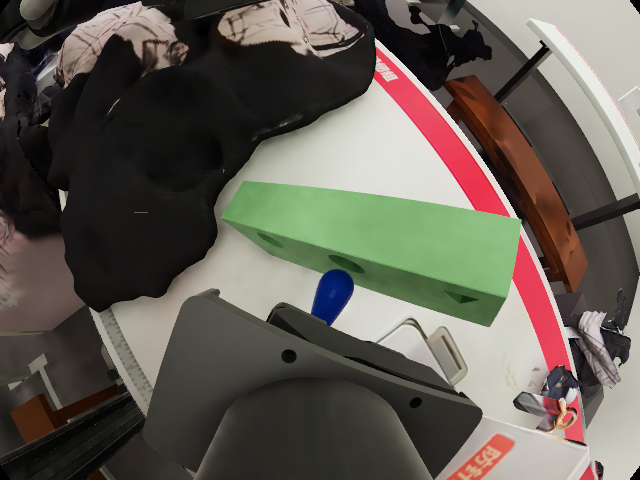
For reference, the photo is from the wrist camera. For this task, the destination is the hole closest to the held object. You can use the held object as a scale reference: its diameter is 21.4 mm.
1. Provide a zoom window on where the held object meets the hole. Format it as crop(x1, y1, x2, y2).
crop(290, 220, 390, 320)
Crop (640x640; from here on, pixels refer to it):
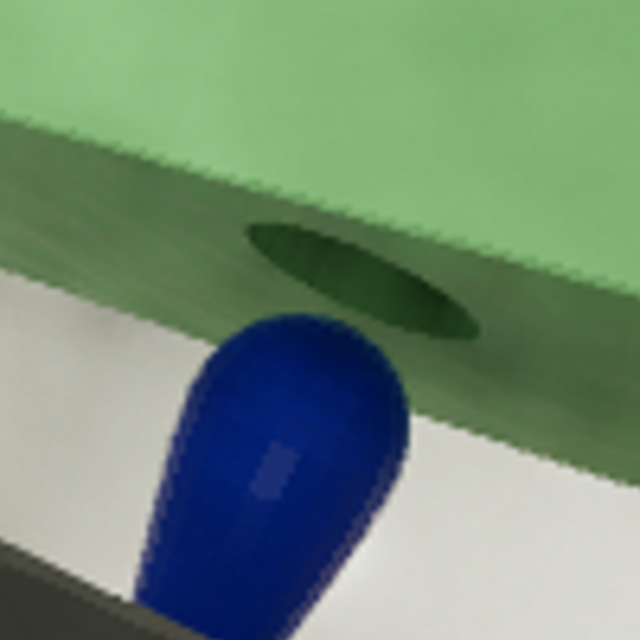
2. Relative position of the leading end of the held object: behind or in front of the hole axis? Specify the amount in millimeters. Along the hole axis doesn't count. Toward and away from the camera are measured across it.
Unclear from this view: probably between 5.0 mm in front and 6.0 mm behind. I'd look again from closer, or from another side.
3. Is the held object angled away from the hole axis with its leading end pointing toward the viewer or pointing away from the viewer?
Toward
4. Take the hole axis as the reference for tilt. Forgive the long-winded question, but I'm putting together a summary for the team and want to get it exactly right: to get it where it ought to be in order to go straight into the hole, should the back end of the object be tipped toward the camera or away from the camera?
Toward
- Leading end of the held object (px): (345, 323)
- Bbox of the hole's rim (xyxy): [245, 221, 480, 341]
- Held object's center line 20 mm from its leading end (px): (254, 517)
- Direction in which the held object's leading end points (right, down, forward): [0.41, -0.91, 0.02]
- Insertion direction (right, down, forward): [0.43, -0.86, 0.26]
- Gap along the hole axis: 3.4 mm
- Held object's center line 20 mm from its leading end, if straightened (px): (253, 519)
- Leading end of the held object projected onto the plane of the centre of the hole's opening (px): (360, 290)
